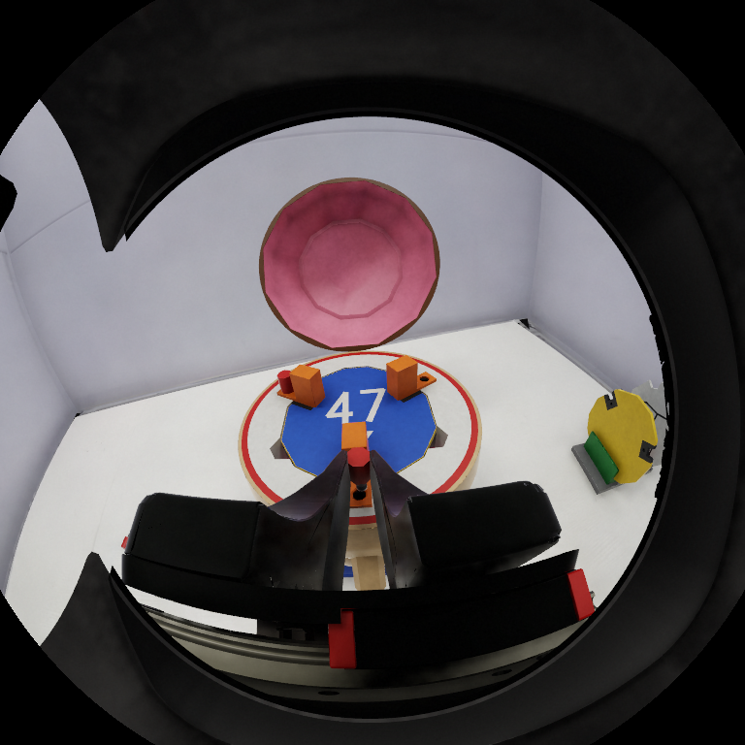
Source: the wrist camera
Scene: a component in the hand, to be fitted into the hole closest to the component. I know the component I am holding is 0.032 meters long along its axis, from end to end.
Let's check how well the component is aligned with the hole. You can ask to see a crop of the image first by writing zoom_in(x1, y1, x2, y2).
zoom_in(310, 430, 410, 530)
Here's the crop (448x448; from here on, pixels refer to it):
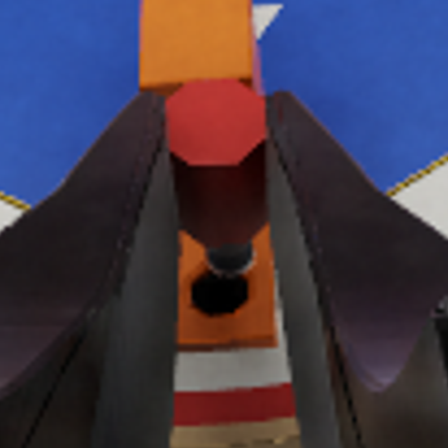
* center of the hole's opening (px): (218, 288)
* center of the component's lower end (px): (232, 270)
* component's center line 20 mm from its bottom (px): (220, 180)
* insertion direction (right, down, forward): [0.06, 0.82, 0.57]
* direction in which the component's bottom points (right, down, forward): [0.04, 0.81, 0.59]
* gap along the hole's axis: 4.8 mm
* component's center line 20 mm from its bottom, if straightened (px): (217, 178)
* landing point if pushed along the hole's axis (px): (235, 289)

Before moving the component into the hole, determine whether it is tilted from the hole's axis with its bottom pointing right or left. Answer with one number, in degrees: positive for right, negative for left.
-1

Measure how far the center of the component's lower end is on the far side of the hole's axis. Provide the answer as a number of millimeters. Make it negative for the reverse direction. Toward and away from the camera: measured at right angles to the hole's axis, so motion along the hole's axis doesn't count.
-0.7

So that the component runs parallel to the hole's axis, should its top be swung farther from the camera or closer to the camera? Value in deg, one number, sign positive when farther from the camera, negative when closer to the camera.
+1
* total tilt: 2°
